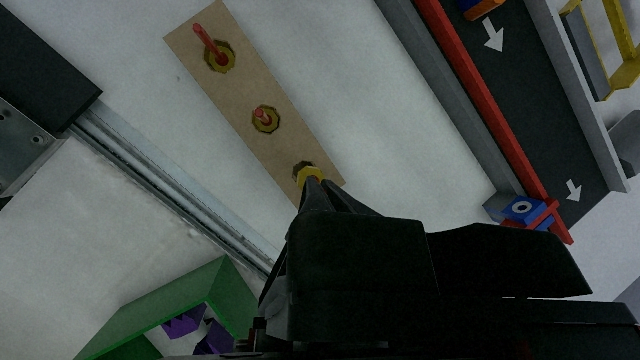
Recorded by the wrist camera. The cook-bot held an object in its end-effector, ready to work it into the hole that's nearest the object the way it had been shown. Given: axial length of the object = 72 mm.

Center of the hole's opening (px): (305, 173)
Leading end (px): (306, 175)
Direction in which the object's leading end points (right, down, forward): [-0.20, -0.20, 0.96]
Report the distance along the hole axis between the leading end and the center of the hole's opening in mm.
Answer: Unclear when looking along the axis: probably 7 to 30 mm. A look from the side would help.
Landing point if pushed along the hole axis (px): (304, 171)
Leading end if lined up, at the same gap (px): (307, 177)
